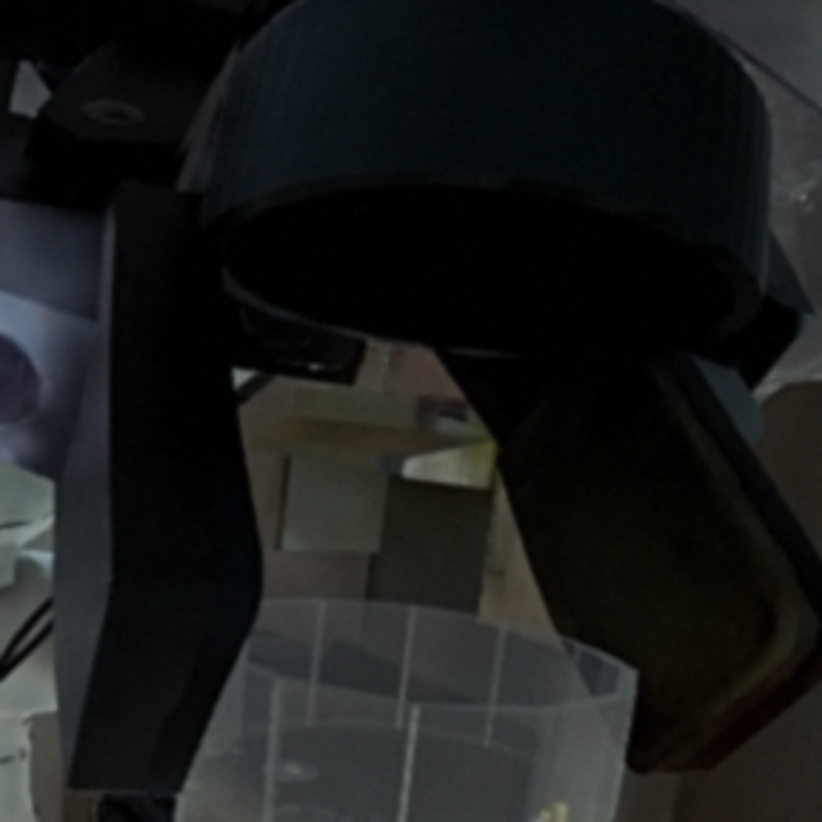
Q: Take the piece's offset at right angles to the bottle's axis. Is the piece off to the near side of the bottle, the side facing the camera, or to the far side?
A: near

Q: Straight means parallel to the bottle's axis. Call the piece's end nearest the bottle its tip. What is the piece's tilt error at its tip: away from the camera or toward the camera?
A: The tip is off by 8° toward the camera.

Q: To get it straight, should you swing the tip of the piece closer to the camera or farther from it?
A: farther

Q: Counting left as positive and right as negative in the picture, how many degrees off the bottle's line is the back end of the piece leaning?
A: 2°

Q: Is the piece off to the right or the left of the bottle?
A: It's off to the right.
